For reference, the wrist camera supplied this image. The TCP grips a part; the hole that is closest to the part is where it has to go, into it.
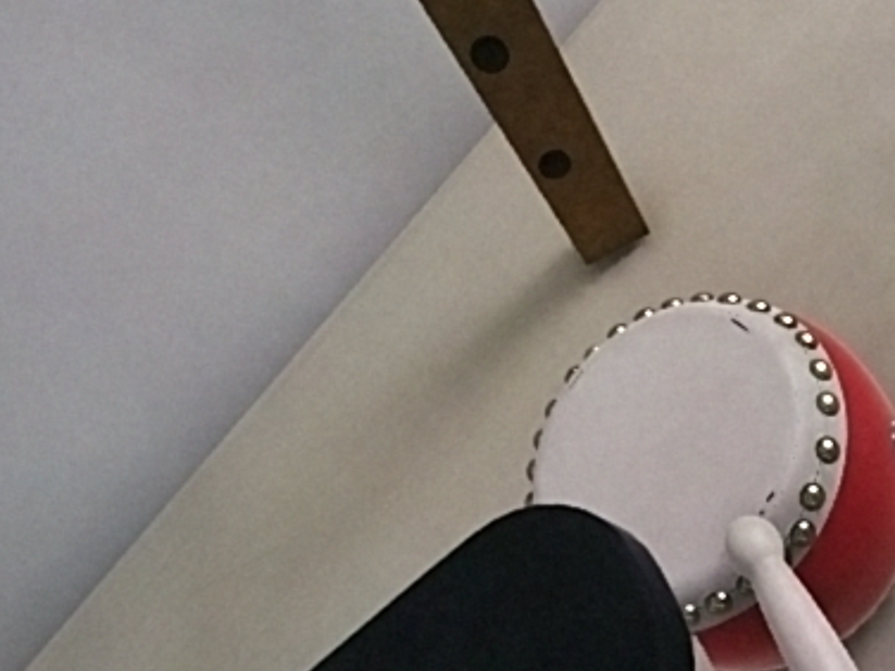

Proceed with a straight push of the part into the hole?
Yes. It's lined up and straight, so push it straight in.
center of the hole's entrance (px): [489, 55]
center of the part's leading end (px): [739, 521]
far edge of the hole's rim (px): [498, 71]
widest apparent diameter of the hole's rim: 40 px
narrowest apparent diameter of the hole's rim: 36 px
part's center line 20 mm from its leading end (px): [771, 579]
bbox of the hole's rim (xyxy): [470, 35, 509, 73]
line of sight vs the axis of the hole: 28.3°
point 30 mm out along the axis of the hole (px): [509, 91]
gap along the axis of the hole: 256.1 mm
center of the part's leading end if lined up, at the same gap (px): [739, 521]
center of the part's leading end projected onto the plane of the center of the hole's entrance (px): [489, 54]
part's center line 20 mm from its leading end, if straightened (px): [771, 581]
